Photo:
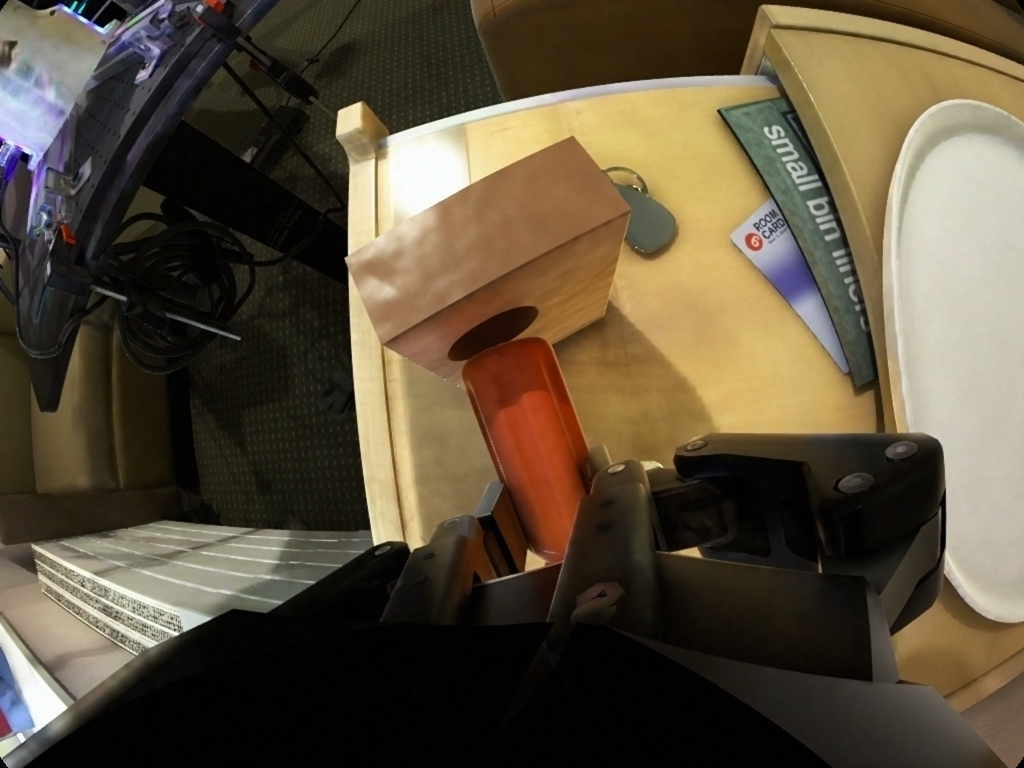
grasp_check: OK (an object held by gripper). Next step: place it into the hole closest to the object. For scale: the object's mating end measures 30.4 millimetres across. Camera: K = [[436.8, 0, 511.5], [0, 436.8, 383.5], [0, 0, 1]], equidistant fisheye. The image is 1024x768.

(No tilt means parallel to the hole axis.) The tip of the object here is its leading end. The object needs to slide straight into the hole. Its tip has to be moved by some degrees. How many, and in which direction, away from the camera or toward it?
6 degrees, away from the camera.
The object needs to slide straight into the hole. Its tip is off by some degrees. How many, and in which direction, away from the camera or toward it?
6 degrees, toward the camera.
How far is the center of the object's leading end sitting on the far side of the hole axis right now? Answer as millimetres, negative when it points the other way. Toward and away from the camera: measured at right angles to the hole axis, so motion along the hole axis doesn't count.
3.3
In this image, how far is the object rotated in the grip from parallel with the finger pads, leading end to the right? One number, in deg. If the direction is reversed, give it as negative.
0
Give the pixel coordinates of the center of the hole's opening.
(493, 334)
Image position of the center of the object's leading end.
(502, 349)
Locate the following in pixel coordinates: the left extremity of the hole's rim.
(448, 359)
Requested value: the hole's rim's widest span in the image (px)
102 px
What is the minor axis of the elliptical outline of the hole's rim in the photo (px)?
30 px
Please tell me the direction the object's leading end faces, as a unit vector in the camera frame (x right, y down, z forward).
[-0.33, -0.94, 0.08]
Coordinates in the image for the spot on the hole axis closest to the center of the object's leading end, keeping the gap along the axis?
(500, 347)
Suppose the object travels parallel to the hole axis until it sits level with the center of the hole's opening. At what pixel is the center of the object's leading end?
(495, 337)
